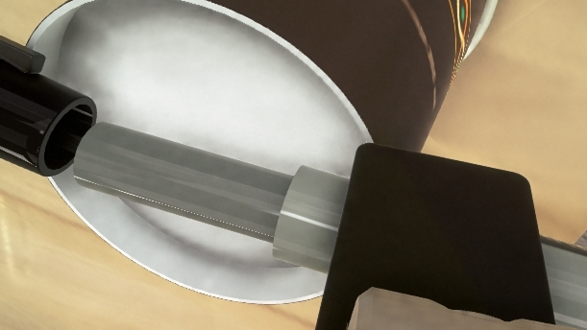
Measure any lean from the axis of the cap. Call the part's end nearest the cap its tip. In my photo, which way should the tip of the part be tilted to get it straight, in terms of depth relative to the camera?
Toward the camera
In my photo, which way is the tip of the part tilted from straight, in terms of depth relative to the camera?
Away from the camera
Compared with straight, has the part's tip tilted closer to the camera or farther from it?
Farther from the camera.
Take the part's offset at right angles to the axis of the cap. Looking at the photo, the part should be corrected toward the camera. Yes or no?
No
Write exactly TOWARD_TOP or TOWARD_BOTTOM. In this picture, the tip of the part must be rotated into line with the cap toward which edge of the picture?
TOWARD_TOP
